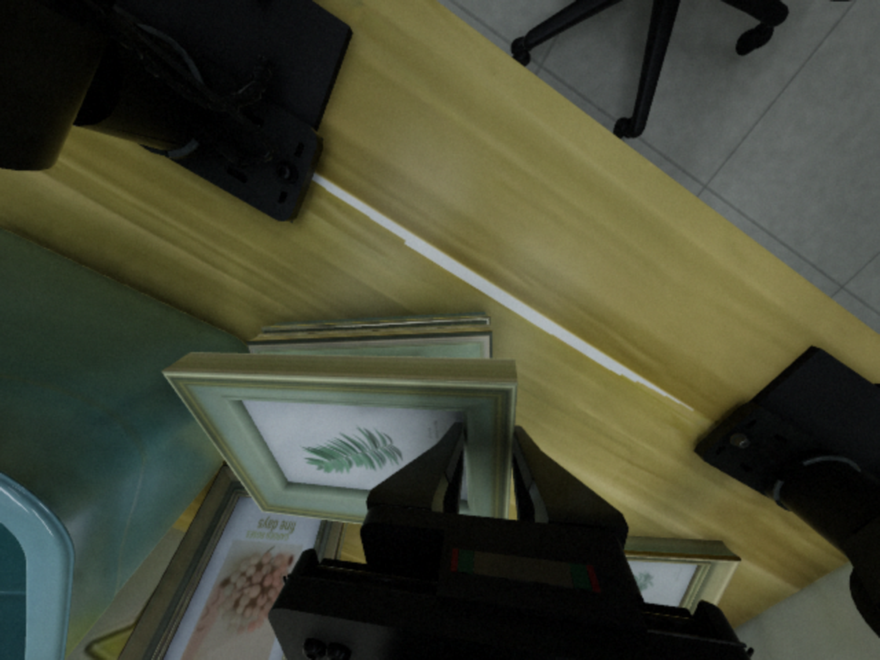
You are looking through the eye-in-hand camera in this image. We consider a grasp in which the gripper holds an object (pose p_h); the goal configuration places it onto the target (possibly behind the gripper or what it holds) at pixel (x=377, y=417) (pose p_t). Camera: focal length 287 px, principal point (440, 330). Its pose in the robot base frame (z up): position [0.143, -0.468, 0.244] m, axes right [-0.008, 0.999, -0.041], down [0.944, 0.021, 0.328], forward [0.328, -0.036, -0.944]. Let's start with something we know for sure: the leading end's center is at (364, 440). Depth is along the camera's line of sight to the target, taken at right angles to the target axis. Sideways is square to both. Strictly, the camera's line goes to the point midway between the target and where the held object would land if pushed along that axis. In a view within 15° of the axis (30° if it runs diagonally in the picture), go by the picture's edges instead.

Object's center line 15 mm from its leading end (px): (355, 460)
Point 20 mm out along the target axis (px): (370, 432)
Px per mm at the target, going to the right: 1.2
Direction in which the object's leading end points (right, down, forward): [0.15, -0.51, 0.85]
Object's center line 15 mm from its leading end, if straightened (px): (357, 457)
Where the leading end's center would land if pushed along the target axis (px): (379, 403)

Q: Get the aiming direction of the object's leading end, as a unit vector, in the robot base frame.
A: [-0.20, 0.11, -0.97]

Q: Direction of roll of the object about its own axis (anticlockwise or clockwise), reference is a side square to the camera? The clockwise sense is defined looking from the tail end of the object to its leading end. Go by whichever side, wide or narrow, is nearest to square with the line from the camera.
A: Anticlockwise

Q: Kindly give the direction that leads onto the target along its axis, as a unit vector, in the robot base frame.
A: [0.00, 0.00, -1.00]

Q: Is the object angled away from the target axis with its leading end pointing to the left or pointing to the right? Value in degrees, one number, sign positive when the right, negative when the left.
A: +1

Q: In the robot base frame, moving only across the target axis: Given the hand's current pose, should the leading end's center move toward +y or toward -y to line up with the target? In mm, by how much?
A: -y, 2.7 mm

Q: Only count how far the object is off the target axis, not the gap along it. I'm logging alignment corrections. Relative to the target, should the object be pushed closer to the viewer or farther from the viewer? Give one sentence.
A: It should be pushed farther from the viewer.

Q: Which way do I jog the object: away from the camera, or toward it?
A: away

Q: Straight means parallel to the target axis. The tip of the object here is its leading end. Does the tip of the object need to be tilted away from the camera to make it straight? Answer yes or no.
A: yes

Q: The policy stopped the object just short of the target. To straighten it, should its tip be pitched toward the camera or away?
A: Its tip should be pitched away from the camera.

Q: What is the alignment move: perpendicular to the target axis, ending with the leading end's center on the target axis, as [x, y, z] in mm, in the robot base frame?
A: [13.0, -2.7, 0.0]
